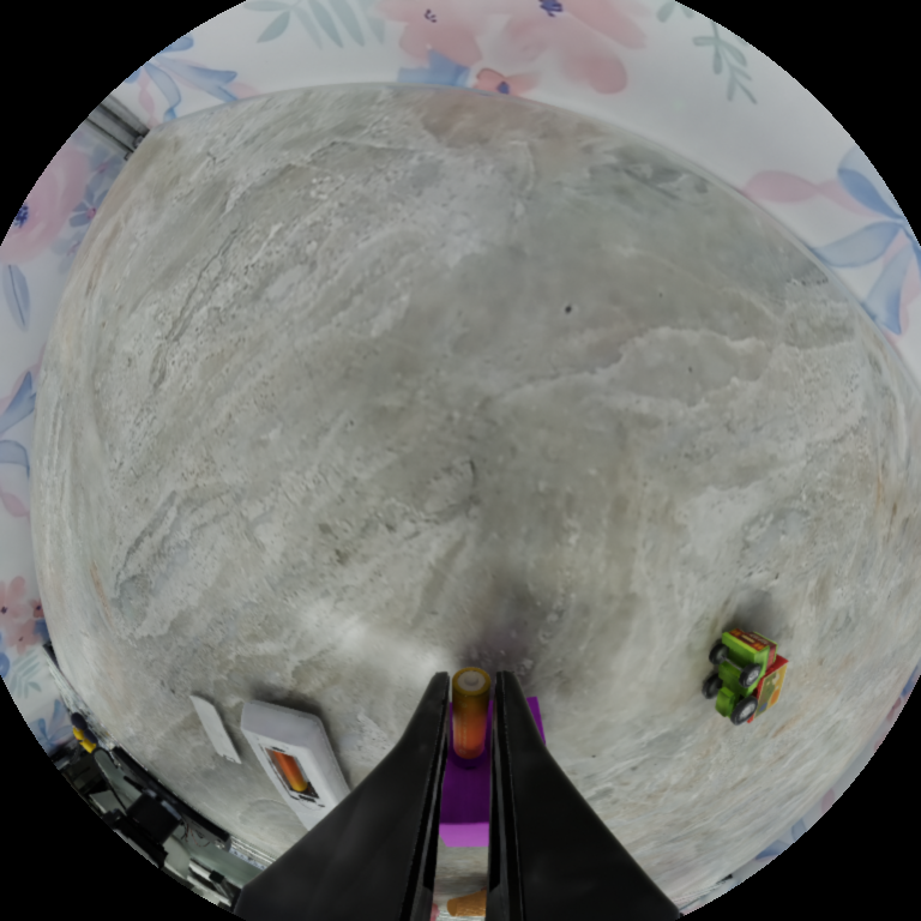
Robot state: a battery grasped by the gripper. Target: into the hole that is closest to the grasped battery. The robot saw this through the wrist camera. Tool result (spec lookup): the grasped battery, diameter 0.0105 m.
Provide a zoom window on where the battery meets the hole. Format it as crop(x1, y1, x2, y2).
crop(420, 680, 540, 800)
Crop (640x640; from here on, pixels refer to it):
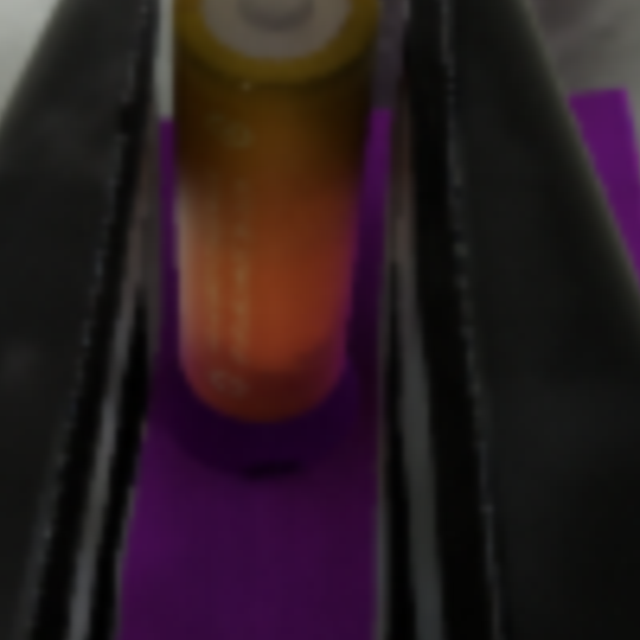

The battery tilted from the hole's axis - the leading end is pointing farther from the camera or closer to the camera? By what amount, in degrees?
1° farther

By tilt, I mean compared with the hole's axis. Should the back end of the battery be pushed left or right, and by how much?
Left, 4°

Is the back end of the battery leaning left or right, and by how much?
Right, 4°

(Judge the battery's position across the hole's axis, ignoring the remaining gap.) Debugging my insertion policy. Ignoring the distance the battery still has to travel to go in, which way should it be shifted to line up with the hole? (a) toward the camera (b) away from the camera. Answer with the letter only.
a

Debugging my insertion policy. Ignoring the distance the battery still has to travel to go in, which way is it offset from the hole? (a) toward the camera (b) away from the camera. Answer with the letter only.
b
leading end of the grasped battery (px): [262, 361]
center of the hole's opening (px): [259, 396]
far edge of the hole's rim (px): [250, 318]
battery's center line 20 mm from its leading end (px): [268, 222]
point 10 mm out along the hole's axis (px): [251, 331]
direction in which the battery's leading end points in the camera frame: [0.00, 0.96, 0.29]
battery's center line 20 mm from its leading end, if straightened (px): [245, 217]
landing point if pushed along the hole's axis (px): [263, 371]
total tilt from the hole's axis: 4°
